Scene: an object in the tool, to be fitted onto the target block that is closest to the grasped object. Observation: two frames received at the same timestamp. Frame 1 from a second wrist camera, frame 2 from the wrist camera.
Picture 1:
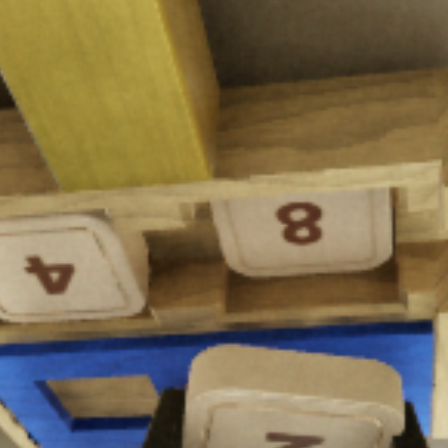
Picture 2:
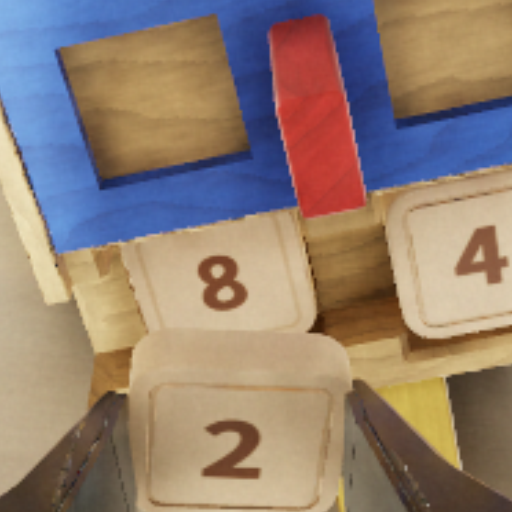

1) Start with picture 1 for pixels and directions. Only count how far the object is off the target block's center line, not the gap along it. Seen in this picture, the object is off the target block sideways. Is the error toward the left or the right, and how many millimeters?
Toward the left, 2.5 mm
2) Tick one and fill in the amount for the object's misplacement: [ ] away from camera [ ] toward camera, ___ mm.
Away from camera, 1.6 mm
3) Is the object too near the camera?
No
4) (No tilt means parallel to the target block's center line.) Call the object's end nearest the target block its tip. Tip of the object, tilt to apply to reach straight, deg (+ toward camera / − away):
5.3°
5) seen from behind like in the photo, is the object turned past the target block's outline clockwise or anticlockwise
clockwise
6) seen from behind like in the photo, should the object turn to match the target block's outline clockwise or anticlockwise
anticlockwise
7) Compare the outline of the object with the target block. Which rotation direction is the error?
Clockwise
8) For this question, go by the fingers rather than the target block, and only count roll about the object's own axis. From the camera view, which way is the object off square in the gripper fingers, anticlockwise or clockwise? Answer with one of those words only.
clockwise
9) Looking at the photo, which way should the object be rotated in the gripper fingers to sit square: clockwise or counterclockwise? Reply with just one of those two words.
counterclockwise
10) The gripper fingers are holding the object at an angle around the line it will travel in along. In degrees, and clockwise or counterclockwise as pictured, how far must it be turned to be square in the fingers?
6.5 degrees, counterclockwise
